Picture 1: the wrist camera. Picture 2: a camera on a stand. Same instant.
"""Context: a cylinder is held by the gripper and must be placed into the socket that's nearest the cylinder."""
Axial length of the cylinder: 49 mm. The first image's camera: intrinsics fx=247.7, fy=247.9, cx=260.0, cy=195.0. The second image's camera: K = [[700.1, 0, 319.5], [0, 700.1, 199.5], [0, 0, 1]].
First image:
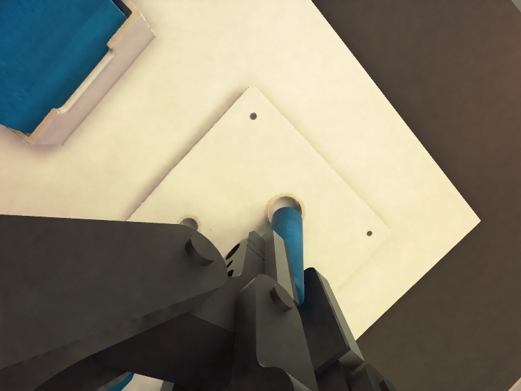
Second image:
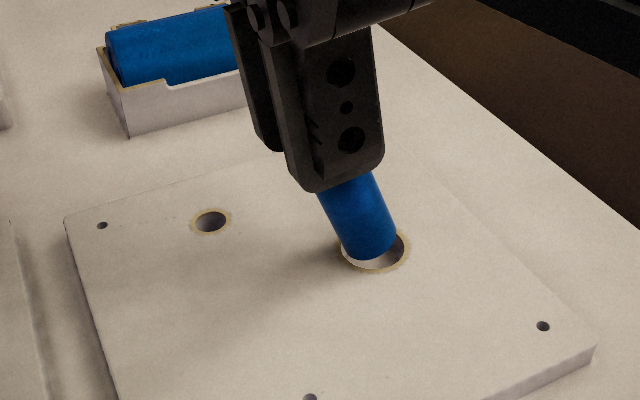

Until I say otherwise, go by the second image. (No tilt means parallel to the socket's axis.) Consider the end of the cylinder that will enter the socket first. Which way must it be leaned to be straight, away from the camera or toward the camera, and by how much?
Toward the camera, 6°
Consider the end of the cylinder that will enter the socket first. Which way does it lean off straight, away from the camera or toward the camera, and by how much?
Away from the camera, 6°
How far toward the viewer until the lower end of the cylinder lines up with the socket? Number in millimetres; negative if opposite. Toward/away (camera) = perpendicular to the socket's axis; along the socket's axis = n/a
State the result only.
-2.3
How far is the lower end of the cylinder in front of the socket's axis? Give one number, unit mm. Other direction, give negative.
2.3
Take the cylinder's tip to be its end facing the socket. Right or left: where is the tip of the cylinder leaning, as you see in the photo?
right
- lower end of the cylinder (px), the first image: (287, 220)
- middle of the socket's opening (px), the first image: (284, 213)
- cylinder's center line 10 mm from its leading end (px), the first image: (286, 231)
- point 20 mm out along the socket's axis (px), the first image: (295, 226)
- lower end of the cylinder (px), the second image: (370, 239)
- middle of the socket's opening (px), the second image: (372, 246)
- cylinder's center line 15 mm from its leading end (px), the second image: (353, 203)
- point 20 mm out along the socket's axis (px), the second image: (374, 191)
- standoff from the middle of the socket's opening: 4.9 mm
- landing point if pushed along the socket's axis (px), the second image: (370, 251)
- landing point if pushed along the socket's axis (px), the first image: (284, 217)
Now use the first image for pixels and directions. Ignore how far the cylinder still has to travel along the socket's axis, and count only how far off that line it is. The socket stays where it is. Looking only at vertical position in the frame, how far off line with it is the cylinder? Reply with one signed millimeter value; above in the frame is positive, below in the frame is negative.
-2.3 mm
